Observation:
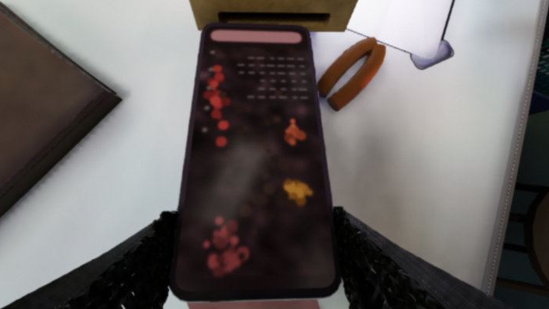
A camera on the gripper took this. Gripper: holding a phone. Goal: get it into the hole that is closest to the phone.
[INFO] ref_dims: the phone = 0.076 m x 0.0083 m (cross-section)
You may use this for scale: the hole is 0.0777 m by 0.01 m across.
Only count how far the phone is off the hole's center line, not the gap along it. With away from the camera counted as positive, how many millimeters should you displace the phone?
-3.6 mm

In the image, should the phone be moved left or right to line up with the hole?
Right
